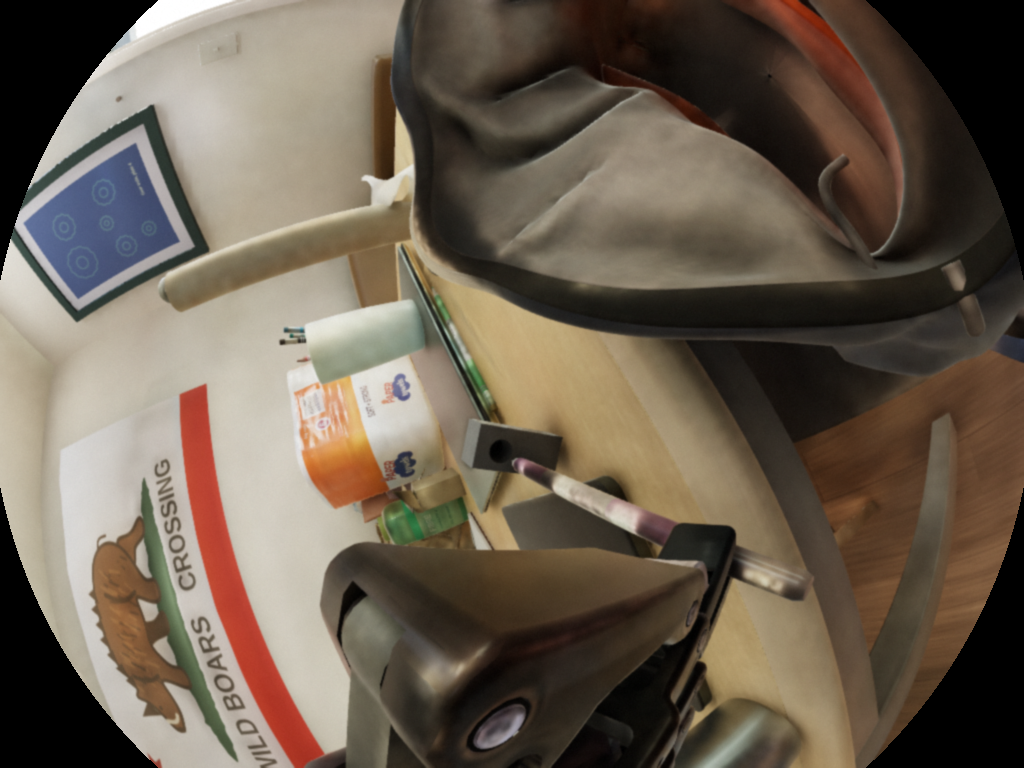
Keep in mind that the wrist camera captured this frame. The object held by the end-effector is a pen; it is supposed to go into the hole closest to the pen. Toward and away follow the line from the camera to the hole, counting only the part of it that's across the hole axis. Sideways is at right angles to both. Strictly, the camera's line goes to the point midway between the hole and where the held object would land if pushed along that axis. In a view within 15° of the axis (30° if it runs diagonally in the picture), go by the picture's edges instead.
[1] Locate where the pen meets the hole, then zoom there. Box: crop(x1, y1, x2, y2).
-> crop(460, 410, 560, 510)
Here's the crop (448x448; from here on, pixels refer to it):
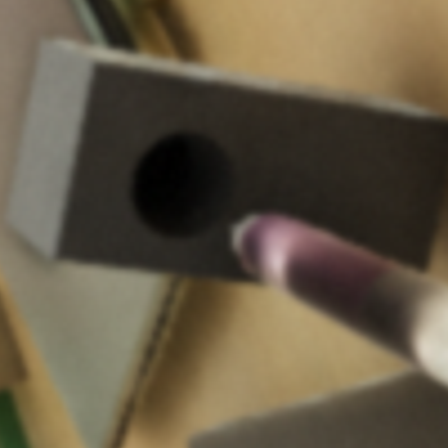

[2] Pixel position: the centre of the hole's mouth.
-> (183, 186)

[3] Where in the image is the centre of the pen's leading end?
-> (233, 227)

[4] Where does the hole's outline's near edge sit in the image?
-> (139, 160)

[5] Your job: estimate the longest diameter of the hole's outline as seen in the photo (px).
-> 110 px

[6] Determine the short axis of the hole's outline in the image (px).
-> 99 px

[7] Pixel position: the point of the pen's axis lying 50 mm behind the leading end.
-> (414, 317)

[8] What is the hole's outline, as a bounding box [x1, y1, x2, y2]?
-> [131, 131, 234, 239]

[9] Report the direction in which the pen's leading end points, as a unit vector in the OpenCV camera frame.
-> [-0.43, -0.03, 0.90]

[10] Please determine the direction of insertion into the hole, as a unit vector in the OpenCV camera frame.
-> [-0.40, -0.04, 0.92]

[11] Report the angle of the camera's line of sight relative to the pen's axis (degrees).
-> 29 degrees

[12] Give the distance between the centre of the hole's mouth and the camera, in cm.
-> 23.1 cm

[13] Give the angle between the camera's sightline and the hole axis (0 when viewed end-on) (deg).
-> 25 degrees

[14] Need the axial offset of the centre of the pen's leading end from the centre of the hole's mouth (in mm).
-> 0 mm

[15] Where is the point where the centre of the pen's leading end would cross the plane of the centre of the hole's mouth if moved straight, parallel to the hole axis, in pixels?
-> (232, 227)

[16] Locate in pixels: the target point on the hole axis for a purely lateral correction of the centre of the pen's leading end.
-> (184, 186)

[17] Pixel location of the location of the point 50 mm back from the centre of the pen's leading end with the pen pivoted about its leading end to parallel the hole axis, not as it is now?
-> (403, 324)

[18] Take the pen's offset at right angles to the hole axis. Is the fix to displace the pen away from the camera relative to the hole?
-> No

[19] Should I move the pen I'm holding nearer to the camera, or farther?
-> I should move it nearer.
